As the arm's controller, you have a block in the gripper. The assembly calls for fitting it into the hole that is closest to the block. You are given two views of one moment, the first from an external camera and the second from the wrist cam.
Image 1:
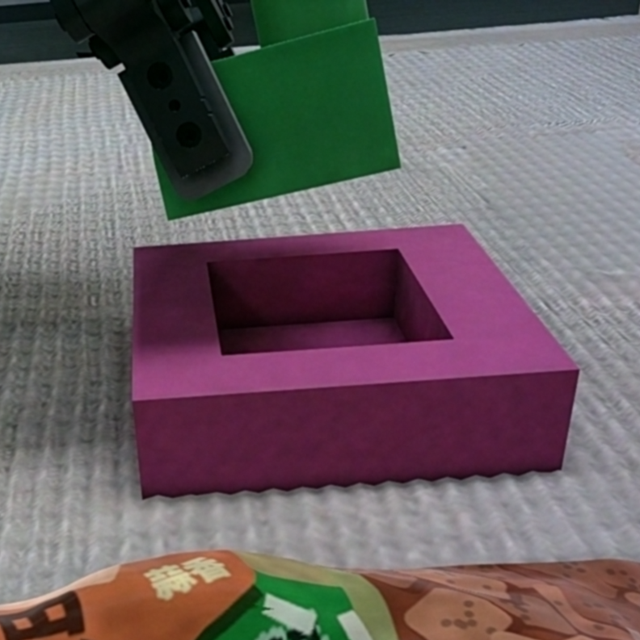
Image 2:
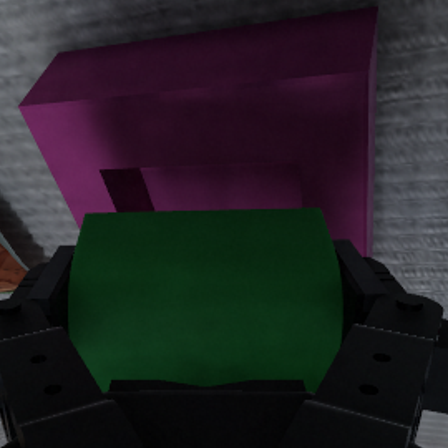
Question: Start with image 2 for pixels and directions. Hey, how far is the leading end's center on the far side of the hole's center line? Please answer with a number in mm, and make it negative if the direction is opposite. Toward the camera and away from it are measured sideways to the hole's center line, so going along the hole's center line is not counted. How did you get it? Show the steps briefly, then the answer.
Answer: Image 2: leading end at (200, 301), hole at (211, 240)
Image 1: leading end at (290, 185), hole at (318, 297)
Let g be the gap along the axis, d the offset away from image 2's camera, and s the offset to the right in image 2
s ≈ 2.9 mm
In image 2 it looks 18.2 mm out along the axis: 0.74 g + 0.68 d - 0.01 s = 18.2
In image 1 it looks -8.9 mm across the axis (right is positive): 0.97 d + 0.24 s = -8.9
Solving: g = 33.7 mm, d = -9.9 mm
=> -9.9
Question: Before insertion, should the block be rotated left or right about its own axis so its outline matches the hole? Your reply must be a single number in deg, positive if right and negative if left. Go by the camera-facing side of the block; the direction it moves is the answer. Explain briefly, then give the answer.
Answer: Across its leading end, its midline runs from (98, 302) to (306, 300)
Matched to the hole, that would run from (102, 317) to (307, 284)
So it's rolled about 11° right
=> -11
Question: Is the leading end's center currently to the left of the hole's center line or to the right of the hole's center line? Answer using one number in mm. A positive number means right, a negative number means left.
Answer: 2.9
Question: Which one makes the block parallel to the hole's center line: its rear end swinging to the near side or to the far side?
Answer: far side
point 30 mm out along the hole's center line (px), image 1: (320, 204)
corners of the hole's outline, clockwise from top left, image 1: (206, 262), (398, 248), (454, 339), (221, 355)
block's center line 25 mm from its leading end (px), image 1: (272, 99)
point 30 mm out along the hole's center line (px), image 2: (189, 306)
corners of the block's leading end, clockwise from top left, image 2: (84, 213), (321, 207), (295, 373), (109, 373)
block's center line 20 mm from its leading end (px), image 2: (201, 347)
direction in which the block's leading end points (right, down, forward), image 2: [0.05, -0.65, 0.76]
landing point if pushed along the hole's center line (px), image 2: (225, 224)
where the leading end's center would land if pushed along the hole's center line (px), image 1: (290, 289)
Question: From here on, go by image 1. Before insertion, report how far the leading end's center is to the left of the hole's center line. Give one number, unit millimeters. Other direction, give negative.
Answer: 8.8
